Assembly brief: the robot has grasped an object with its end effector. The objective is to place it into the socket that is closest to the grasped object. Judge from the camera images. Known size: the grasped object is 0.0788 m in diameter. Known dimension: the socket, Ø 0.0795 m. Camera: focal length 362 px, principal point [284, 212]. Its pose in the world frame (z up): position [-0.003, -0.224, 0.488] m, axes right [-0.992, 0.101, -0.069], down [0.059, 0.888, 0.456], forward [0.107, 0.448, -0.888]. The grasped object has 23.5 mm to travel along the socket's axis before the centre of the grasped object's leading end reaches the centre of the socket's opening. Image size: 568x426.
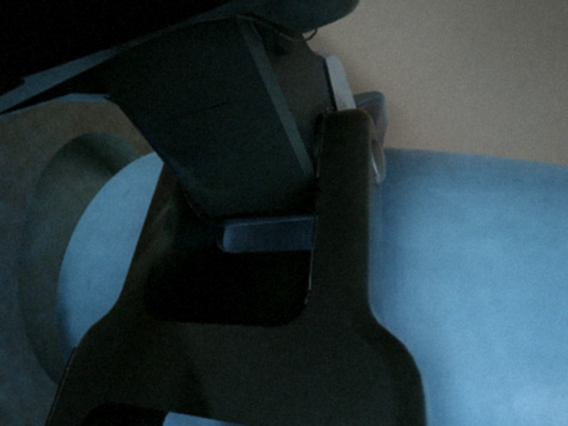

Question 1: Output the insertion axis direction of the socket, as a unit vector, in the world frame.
[1.00, 0.00, 0.00]
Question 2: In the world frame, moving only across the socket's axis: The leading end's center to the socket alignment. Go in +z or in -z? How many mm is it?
5 mm -z
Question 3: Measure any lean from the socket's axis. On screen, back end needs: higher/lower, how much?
Higher, 8°
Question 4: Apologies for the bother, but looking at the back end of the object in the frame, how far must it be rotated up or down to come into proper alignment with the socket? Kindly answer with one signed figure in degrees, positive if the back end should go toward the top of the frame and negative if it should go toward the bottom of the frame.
+8°
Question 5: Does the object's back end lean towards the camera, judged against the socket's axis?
yes
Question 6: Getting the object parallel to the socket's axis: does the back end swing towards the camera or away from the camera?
away
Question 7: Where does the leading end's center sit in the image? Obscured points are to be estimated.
[191, 278]
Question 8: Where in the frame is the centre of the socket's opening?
[122, 259]
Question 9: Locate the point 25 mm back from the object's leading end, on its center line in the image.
[258, 290]
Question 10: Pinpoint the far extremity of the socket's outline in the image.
[173, 259]
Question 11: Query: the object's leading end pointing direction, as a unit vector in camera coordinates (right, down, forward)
[-0.85, -0.03, 0.52]
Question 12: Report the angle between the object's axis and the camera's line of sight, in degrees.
46
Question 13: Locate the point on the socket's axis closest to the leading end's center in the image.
[193, 255]
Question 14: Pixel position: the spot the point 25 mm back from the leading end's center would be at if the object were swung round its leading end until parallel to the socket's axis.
[272, 275]
